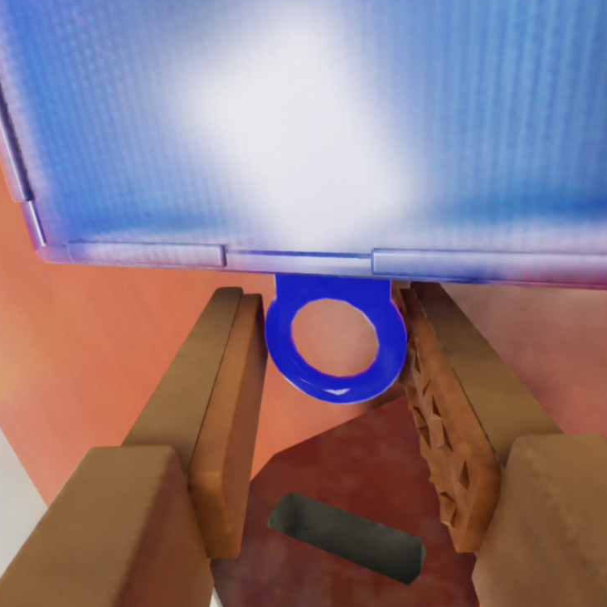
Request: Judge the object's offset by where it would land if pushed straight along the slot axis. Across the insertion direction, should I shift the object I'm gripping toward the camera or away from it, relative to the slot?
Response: I should shift it toward the camera.
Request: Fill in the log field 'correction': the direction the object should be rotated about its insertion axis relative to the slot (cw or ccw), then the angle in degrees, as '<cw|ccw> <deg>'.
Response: cw 9.3
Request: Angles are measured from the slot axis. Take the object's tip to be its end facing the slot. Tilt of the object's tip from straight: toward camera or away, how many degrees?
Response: Away, 3.2°
